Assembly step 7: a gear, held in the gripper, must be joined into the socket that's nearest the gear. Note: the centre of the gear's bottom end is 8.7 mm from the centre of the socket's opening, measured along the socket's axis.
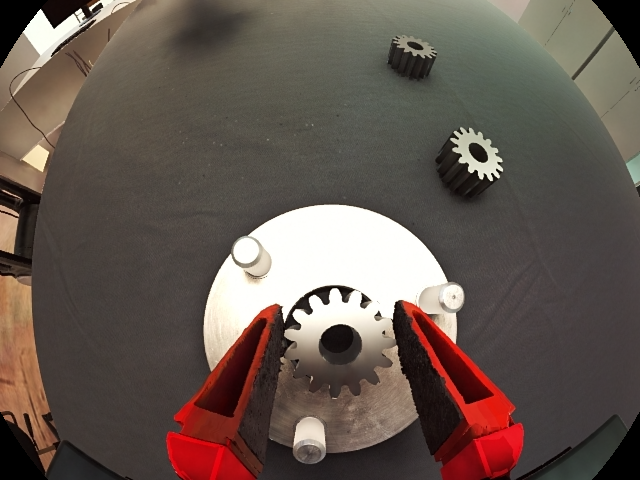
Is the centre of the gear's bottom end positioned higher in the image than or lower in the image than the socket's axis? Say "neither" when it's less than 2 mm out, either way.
neither
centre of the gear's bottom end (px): (337, 337)
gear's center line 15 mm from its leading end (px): (338, 341)
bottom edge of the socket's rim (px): (334, 383)
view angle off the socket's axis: 7°
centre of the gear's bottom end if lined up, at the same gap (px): (336, 336)
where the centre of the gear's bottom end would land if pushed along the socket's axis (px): (335, 335)
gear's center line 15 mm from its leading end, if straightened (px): (340, 341)
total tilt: 2°
